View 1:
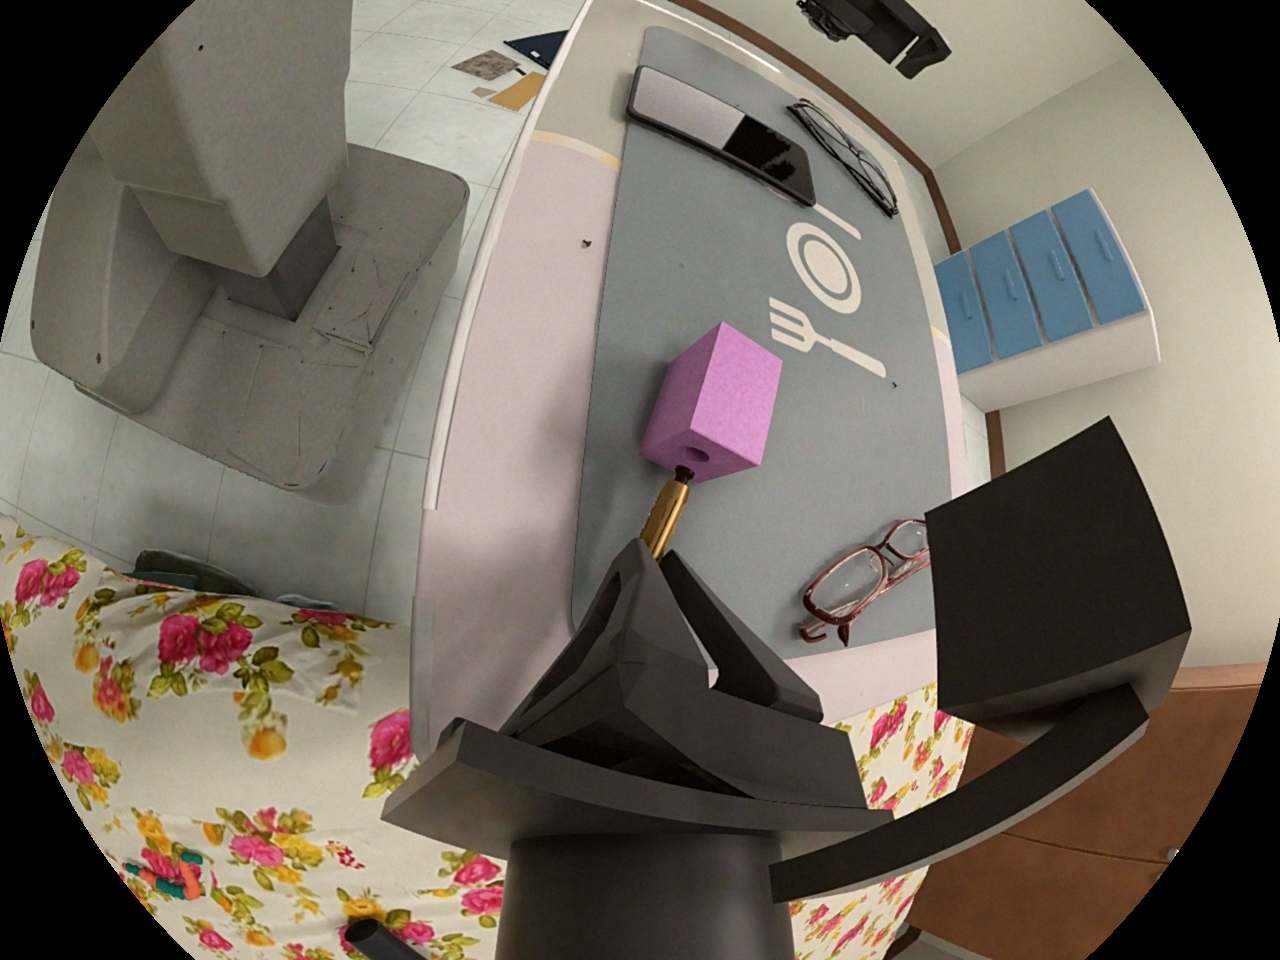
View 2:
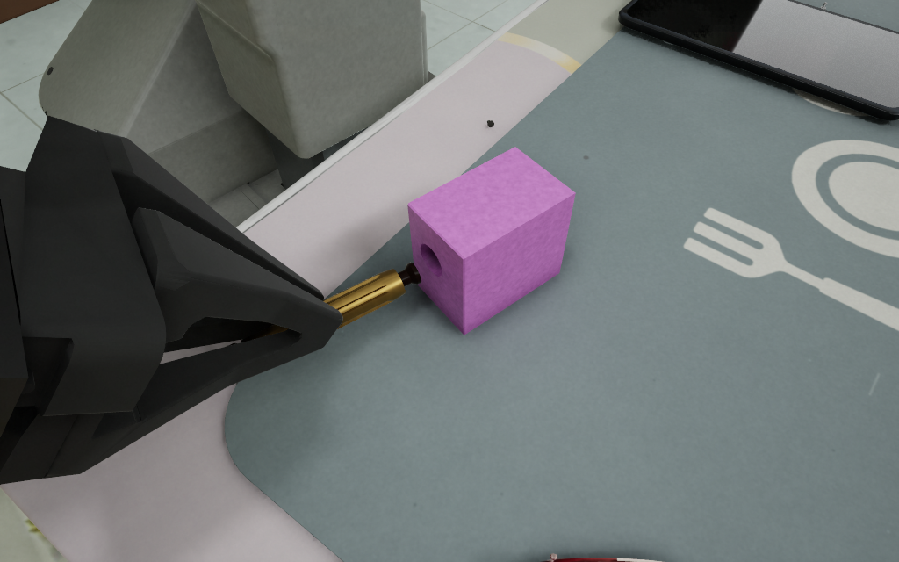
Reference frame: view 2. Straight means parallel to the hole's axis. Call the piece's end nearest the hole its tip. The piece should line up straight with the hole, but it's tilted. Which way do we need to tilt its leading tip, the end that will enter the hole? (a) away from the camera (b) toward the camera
a

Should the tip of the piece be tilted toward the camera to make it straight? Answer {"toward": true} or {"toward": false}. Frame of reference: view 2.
{"toward": false}

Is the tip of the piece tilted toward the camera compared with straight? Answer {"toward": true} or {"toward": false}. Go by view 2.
{"toward": true}

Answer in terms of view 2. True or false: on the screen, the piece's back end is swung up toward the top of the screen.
True

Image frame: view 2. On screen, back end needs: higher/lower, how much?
Lower, 4°

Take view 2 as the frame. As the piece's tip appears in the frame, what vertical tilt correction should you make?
Tip tilted up

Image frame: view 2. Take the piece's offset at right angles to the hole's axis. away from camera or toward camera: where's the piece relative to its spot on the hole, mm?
away from camera, 1.8 mm

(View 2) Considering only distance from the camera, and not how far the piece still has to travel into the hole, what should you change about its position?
Move it closer to the camera

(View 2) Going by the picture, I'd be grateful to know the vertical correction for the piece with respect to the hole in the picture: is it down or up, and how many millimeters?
Up, 1.1 mm

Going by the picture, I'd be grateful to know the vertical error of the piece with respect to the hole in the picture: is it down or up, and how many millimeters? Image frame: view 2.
Down, 1.1 mm
